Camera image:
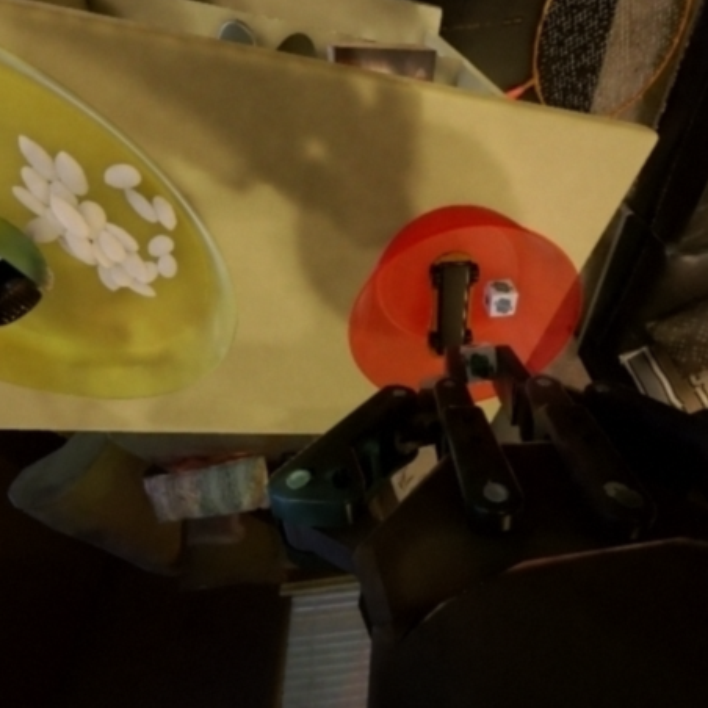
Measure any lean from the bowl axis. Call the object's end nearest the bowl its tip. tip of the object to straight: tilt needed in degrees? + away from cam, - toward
-36°
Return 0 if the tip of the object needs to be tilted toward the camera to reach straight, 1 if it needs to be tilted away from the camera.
0
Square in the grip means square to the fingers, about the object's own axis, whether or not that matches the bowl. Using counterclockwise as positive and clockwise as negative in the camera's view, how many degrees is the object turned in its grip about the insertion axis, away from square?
+9°
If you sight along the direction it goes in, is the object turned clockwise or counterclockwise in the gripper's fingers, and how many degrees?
Counterclockwise, 9 degrees
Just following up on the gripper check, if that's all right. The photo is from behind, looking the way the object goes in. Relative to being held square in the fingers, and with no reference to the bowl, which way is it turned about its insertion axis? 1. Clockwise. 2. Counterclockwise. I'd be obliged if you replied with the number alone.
2
